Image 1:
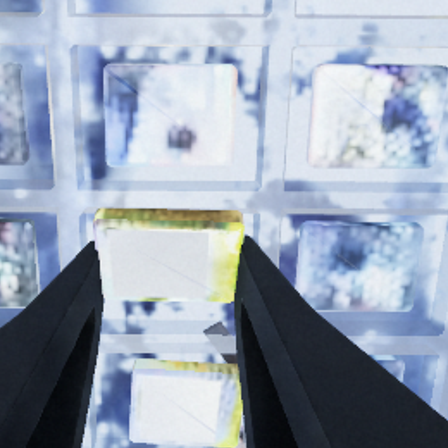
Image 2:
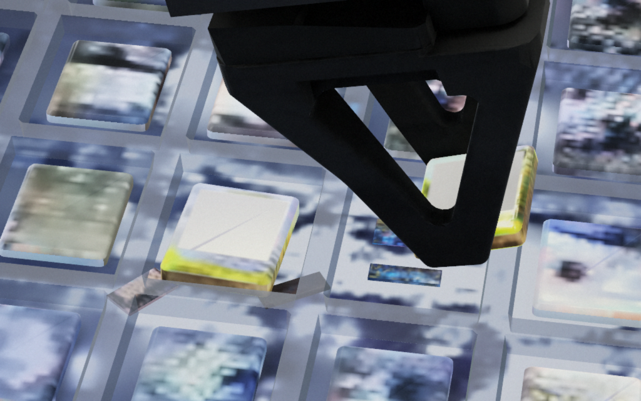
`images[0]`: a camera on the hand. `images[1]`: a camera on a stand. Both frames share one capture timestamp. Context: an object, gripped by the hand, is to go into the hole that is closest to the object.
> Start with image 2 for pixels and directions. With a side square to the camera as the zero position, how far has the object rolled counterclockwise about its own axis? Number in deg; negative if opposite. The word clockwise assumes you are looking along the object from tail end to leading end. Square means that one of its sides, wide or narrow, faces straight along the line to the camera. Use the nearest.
-18

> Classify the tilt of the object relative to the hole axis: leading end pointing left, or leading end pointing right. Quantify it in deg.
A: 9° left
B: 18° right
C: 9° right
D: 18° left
B

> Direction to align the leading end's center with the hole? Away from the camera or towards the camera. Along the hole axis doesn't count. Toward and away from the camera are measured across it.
Away

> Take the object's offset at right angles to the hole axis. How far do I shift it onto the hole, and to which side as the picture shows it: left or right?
15 mm to the left

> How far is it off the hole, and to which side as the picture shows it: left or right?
15 mm to the right

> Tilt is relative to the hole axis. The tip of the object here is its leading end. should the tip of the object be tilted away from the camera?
yes

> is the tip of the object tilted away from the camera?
no
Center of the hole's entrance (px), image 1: (169, 276)
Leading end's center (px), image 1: (169, 248)
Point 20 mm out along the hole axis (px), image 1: (167, 327)
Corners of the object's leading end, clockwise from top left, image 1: (95, 204), (243, 207), (234, 286), (104, 283)
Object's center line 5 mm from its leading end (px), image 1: (168, 265)
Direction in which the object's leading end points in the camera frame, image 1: [0.02, -0.54, 0.84]
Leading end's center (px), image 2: (478, 210)
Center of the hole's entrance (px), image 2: (413, 239)
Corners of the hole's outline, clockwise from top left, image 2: (351, 170), (501, 185), (481, 314), (321, 297)
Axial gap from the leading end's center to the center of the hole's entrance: 11 mm
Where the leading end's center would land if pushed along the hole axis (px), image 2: (475, 247)
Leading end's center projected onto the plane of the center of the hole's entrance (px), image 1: (170, 225)
